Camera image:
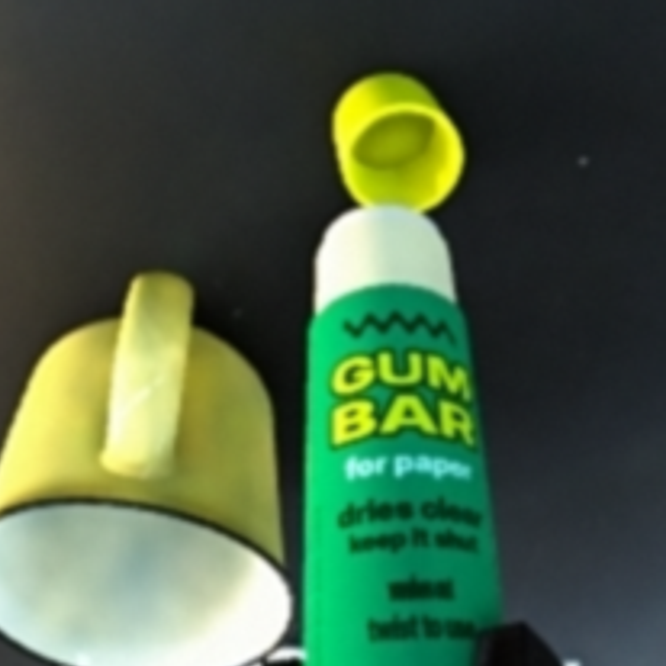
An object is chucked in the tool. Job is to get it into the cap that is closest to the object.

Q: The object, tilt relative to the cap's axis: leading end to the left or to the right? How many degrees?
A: Right, 10 degrees
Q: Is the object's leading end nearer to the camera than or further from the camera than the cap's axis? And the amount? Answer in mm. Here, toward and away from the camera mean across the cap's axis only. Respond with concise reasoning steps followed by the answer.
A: Leading end at (382, 245), cap at (403, 161)
Gap along the axis ≈ 35.2 mm
Pushed straight in, it lands at (362, 177)
Its miss has a component of 0.5 px further from the camera
Scale that way ≈ 3.58 px/mm
Offset = 0.5 / 3.58 = 0.1 mm
So: Further, 0.1 mm
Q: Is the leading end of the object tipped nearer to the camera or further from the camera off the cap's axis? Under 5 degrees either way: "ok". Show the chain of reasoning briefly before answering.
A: Leading end at (382, 245)
50 mm back along its center line: (395, 458)
If it were straight, that would be at (427, 405)
The difference has a component of 49.6 px further from the camera
At about 4.31 px/mm, that's 49.6 / 4.31 = 11.5 mm
Its tail end leans asin(11.5 / 50) = 13° that way, so its leading end points nearer to the camera
So: Nearer
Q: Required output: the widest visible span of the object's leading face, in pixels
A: 117 px
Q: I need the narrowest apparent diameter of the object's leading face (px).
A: 82 px
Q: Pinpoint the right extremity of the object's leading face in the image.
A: (439, 233)
